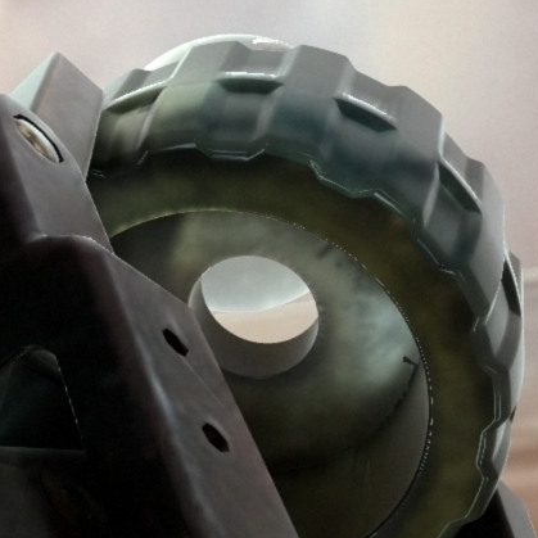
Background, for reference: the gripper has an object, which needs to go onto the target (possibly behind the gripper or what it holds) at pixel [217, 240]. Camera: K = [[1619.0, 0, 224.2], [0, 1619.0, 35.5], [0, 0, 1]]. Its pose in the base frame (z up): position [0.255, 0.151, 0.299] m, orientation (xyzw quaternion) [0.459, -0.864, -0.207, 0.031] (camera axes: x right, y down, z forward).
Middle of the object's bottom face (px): (264, 282)
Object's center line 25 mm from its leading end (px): (231, 379)
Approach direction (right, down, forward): [0.14, -0.39, 0.91]
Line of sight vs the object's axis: 25.3°
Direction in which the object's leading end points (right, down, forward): [0.16, -0.26, 0.95]
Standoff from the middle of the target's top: 5.8 mm
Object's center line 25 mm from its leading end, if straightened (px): (237, 406)
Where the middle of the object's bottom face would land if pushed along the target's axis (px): (269, 257)
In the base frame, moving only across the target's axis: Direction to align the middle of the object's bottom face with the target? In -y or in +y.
+y
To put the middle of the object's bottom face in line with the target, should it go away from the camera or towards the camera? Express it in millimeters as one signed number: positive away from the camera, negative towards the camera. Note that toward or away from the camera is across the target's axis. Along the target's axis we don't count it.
-0.5
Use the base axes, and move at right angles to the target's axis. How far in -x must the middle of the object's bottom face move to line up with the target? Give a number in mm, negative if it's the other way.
-5.3
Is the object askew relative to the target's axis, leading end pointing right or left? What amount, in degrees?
Right, 2.9°
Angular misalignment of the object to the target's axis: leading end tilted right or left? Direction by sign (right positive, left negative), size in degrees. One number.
2.9
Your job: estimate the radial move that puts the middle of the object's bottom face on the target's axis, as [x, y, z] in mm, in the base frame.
[5.3, 4.2, 0.0]
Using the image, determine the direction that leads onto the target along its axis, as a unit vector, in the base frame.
[0.00, 0.00, -1.00]
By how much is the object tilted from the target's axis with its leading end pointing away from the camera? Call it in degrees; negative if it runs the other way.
6.8
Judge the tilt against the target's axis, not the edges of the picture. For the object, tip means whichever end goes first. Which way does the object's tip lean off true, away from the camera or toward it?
Away
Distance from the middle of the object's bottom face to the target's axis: 6.8 mm
